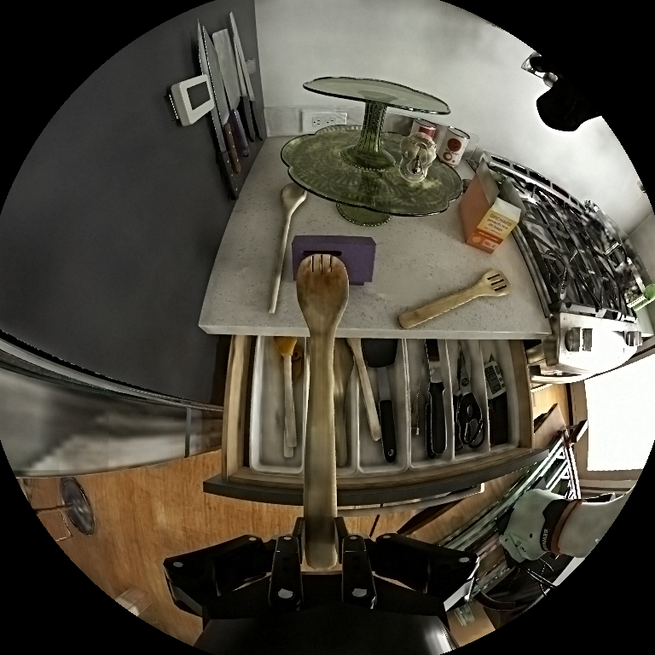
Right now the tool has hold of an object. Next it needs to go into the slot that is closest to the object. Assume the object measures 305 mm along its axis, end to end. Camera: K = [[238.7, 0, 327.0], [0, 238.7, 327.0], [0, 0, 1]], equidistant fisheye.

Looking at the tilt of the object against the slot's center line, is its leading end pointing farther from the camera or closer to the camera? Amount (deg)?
22° closer
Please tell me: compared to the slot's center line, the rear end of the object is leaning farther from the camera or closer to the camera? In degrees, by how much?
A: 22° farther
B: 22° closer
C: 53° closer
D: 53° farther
A
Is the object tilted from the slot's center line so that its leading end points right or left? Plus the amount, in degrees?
1° left
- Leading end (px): [321, 254]
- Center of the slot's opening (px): [321, 253]
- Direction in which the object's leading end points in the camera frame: [-0.01, -0.85, 0.52]
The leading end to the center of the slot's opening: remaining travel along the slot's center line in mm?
Hard to tell from this far: probably 0 to 14 mm. A closer look would settle it.
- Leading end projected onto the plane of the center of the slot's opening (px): [321, 253]
